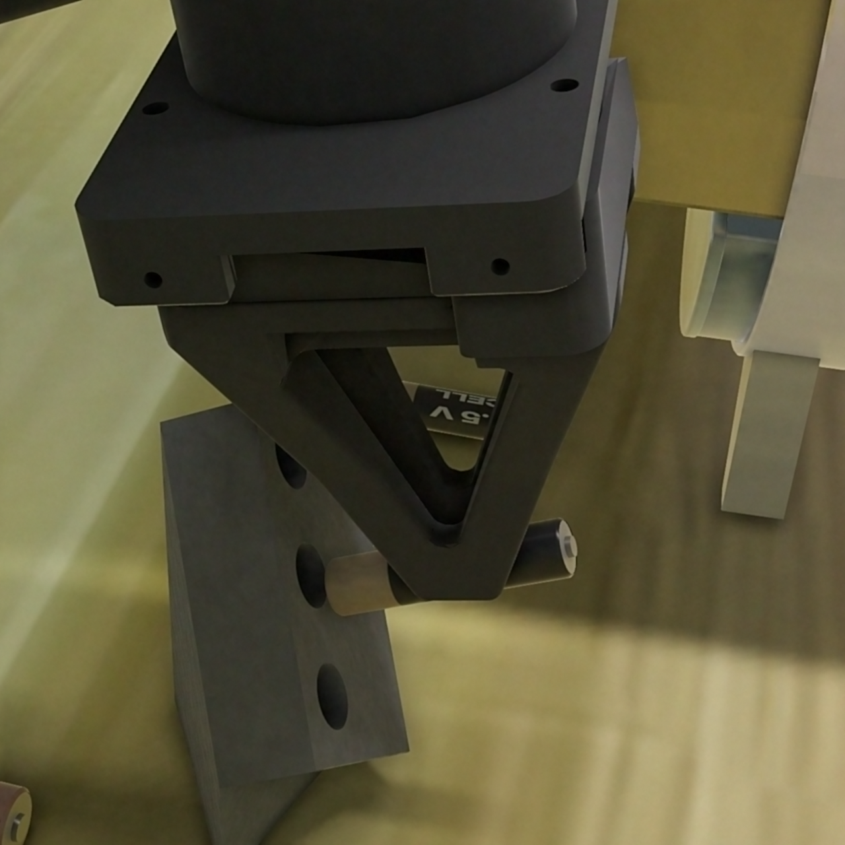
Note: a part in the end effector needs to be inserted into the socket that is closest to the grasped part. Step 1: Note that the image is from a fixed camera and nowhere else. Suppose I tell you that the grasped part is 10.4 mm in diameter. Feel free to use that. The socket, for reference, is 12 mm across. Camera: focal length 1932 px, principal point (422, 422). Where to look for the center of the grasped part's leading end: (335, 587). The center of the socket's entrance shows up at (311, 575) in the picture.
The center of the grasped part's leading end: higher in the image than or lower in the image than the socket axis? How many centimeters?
Lower, 0.3 cm
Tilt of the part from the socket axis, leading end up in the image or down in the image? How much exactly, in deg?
Up, 2.3°
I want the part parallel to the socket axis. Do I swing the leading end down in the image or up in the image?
Down
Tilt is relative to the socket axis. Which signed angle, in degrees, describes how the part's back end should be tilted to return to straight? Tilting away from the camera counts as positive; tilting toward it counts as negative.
-2.0°
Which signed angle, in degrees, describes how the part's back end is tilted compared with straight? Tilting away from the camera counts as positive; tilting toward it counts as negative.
+2.0°
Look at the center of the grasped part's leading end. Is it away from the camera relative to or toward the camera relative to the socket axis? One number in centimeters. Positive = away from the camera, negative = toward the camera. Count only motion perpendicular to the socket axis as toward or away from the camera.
0.2
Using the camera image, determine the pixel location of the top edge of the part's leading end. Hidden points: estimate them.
(330, 558)
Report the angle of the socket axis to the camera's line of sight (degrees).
64.7°
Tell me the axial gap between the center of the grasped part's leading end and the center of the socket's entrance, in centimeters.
0.3 cm
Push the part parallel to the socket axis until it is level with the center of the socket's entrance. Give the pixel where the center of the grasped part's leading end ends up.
(319, 591)
